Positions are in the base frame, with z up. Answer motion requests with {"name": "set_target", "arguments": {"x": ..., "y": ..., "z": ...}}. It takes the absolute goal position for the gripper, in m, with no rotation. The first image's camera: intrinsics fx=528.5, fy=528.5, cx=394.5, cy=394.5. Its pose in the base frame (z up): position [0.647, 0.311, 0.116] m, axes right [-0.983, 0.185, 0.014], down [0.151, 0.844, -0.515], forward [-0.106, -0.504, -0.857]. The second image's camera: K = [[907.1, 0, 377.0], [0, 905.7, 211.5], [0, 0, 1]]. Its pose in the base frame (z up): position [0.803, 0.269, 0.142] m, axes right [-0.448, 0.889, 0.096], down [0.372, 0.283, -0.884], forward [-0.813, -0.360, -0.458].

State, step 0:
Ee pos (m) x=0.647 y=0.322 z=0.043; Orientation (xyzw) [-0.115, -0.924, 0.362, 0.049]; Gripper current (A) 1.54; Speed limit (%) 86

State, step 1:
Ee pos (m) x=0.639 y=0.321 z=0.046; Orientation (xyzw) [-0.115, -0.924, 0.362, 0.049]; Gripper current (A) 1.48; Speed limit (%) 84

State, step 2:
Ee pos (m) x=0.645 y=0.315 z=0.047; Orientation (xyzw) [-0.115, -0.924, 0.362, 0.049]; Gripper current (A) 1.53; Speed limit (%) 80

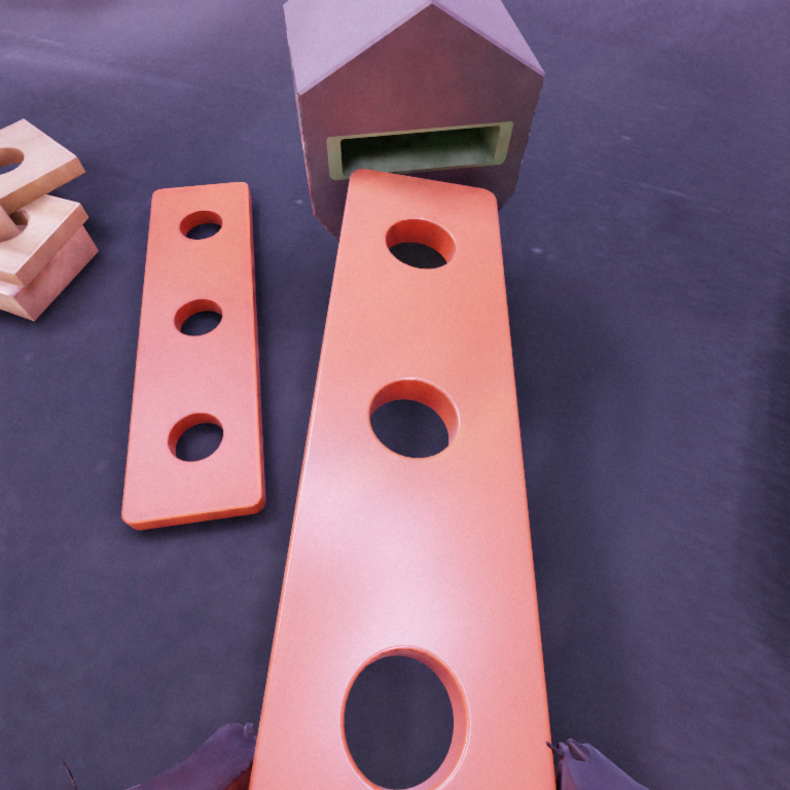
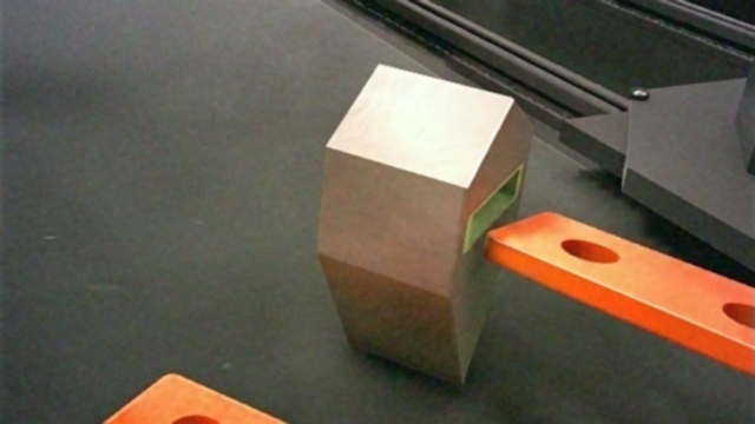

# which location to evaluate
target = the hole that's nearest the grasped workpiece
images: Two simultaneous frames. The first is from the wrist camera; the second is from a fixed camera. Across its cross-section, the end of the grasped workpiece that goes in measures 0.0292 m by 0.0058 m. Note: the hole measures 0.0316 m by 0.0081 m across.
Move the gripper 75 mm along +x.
{"name": "set_target", "arguments": {"x": 0.720, "y": 0.315, "z": 0.047}}

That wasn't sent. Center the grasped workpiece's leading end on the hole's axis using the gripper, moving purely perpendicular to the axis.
{"name": "set_target", "arguments": {"x": 0.644, "y": 0.315, "z": 0.052}}
